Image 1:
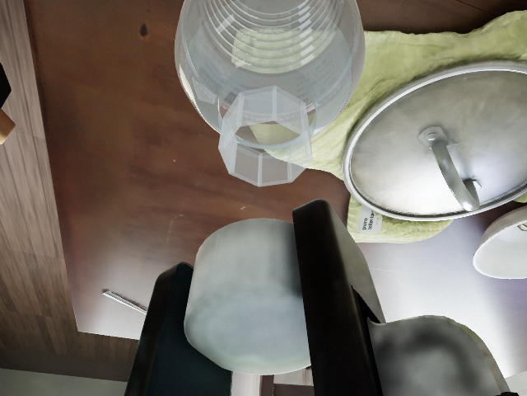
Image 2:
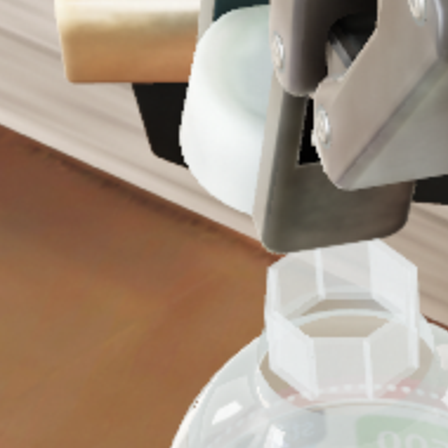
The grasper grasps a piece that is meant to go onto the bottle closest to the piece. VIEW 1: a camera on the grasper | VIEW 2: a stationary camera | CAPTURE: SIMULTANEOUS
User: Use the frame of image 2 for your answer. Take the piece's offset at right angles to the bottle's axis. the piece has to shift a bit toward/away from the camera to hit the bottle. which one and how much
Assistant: toward, 3 mm

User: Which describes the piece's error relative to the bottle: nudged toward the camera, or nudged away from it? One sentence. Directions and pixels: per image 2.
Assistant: It's nudged away from the camera.

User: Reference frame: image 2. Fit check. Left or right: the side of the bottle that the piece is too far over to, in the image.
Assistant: Left

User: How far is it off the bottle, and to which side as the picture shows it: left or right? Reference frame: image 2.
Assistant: 7 mm to the left

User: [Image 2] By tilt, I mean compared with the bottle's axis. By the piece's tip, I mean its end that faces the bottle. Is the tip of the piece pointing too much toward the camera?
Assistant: No

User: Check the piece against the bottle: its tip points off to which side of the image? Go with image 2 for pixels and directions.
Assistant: Left
